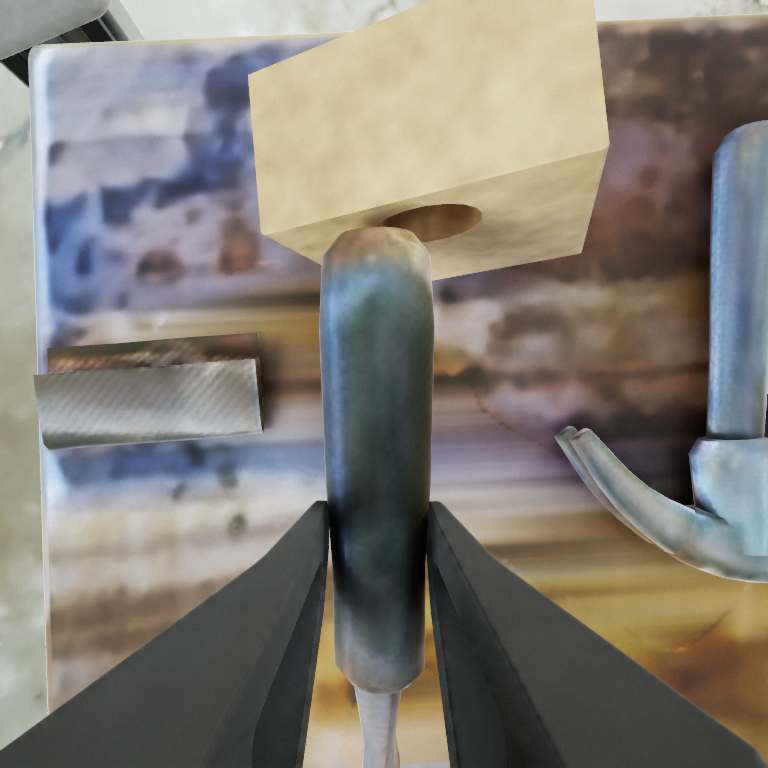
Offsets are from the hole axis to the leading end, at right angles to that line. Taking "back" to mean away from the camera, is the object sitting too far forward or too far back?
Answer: too far forward
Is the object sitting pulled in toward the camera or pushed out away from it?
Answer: Pulled in toward the camera, 14 mm.
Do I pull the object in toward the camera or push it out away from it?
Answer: Push it out away from the camera, 14 mm.
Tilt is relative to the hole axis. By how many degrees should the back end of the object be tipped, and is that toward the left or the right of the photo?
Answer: 5°, toward the right.
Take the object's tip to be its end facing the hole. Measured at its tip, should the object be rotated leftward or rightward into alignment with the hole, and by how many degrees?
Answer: Leftward, 5°
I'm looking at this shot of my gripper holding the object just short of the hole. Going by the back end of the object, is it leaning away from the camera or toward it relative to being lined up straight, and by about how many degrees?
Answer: Away from the camera, 5°
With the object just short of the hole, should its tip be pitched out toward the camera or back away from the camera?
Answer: Back away from the camera
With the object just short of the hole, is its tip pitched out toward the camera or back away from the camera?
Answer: Out toward the camera
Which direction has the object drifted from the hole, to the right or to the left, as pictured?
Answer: It has drifted to the left.
